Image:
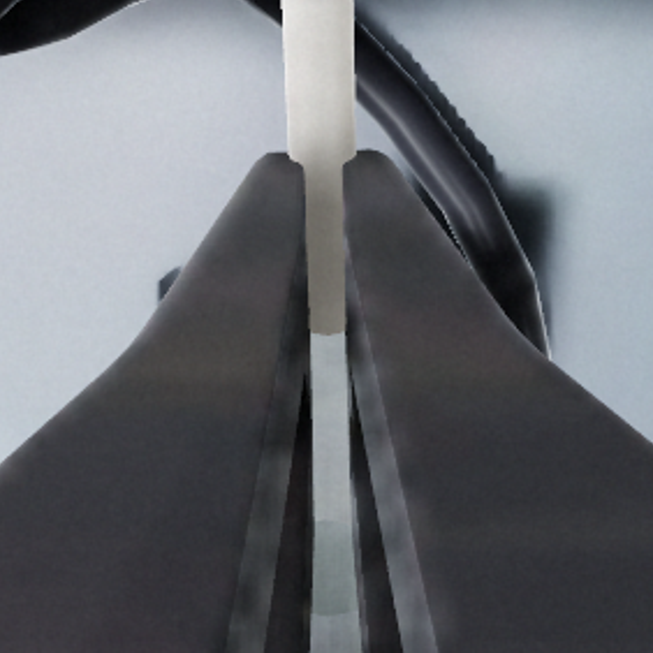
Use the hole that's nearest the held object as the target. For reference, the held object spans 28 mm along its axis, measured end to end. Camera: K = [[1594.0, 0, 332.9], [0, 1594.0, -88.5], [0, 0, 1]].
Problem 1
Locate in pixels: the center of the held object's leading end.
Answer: [327, 318]
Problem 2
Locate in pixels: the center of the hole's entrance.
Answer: [326, 566]
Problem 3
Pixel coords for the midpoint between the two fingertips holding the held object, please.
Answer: [324, 220]
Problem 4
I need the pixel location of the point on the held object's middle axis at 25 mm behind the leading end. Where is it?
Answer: [318, 23]
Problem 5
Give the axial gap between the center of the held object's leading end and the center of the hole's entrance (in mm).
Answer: 26.2 mm
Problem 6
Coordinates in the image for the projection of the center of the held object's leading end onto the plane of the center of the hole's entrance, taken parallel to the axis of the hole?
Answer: [318, 569]
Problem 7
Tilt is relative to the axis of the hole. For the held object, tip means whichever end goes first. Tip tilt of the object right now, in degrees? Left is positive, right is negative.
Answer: -3°
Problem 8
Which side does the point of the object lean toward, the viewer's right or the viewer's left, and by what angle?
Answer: The viewer's right, 3°
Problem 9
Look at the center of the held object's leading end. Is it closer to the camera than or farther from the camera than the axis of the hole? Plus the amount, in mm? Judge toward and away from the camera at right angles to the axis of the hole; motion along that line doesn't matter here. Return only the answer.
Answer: closer, 0.3 mm
